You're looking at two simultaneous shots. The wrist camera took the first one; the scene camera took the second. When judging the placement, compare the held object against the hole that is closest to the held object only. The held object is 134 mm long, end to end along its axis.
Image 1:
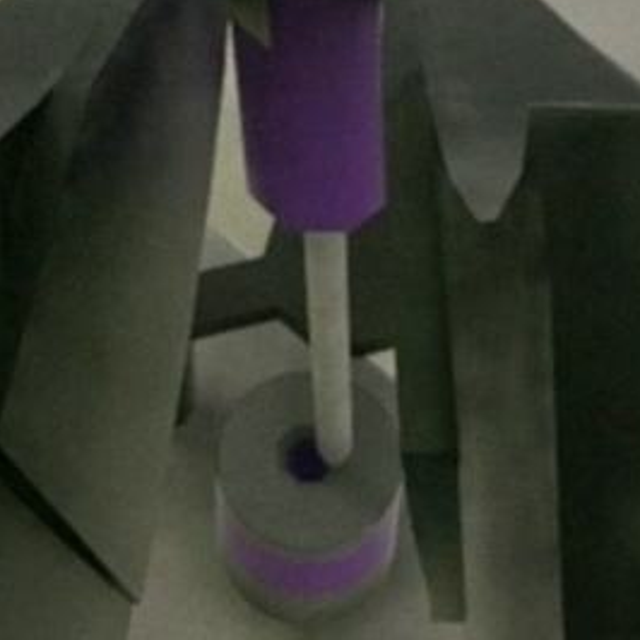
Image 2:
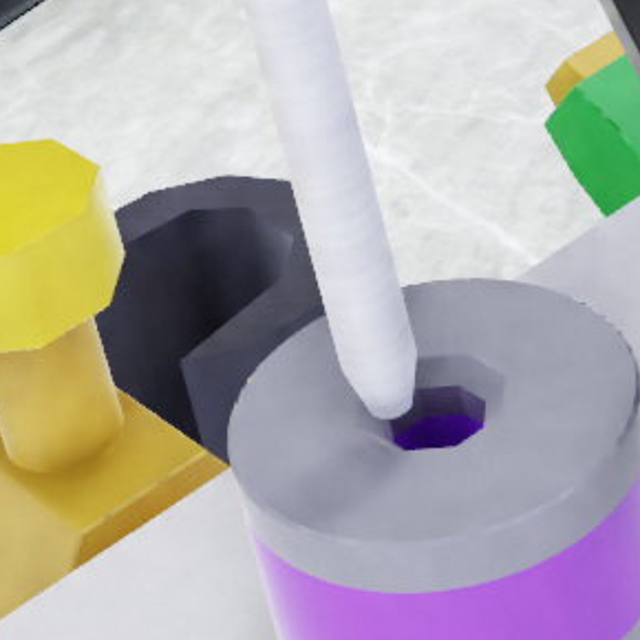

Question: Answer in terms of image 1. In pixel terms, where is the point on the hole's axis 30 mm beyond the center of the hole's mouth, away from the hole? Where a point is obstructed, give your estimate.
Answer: (315, 341)
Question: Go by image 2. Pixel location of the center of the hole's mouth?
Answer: (430, 401)
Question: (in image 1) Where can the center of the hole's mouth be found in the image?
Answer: (310, 455)
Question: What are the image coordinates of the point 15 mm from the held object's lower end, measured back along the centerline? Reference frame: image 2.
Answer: (341, 215)
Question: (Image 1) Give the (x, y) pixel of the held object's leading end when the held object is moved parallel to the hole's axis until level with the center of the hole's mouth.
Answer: (334, 466)
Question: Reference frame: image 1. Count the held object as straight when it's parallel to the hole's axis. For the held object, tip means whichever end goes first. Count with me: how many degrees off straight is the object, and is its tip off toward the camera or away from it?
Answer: 3 degrees, away from the camera.
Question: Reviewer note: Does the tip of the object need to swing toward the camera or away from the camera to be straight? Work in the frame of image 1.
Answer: The tip needs to swing 3° toward the camera.
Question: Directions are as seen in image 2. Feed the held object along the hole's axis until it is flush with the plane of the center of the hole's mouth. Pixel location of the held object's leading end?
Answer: (398, 438)
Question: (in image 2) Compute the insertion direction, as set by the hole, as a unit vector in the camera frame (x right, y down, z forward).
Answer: [0.20, 0.85, 0.48]
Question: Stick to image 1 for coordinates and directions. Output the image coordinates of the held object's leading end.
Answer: (334, 458)
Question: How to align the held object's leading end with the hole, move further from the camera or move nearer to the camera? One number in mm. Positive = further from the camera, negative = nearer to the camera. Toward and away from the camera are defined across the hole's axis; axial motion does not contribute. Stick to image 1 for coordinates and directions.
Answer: 1.5
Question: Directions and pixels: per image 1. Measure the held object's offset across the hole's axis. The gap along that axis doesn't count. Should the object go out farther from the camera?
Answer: Yes
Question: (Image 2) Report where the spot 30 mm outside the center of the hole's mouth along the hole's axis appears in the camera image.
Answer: (345, 17)
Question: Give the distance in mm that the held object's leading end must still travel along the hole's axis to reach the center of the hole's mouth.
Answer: 2.4 mm
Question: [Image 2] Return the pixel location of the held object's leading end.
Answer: (392, 409)
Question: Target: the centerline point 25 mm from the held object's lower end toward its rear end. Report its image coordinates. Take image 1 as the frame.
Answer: (330, 371)
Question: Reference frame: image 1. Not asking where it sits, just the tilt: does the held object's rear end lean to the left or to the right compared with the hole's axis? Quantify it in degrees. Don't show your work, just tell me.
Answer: 3° left
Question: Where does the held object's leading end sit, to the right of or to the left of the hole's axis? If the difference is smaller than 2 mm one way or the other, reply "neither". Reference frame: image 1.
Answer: right
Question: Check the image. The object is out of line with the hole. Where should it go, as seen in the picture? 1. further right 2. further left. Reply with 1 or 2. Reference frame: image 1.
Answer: 2
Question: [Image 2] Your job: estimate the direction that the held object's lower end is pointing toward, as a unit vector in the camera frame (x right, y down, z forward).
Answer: [0.23, 0.88, 0.42]
